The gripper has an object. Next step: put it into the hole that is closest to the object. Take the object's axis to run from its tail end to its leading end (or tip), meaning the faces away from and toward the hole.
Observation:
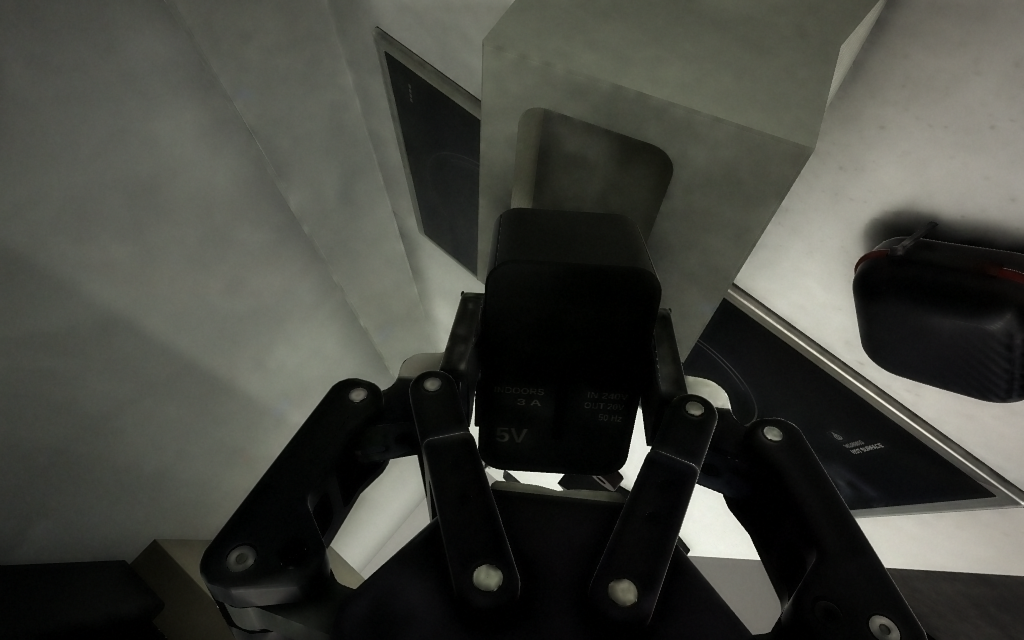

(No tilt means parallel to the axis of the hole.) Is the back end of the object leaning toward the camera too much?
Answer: Yes
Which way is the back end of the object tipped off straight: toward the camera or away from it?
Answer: The back end is tipped toward the camera.
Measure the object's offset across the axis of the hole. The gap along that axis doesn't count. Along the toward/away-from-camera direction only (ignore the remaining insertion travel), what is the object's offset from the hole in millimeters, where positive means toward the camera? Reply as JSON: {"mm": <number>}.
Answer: {"mm": -22.0}
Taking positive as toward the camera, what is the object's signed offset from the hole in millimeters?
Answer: -22.0 mm
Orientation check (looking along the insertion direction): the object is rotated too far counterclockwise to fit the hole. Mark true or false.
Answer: True
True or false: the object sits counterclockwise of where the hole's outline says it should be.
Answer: True.
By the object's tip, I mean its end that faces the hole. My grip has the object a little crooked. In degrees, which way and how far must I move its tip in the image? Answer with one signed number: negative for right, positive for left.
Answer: -14°
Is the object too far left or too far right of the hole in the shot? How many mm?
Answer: Right, 8.4 mm
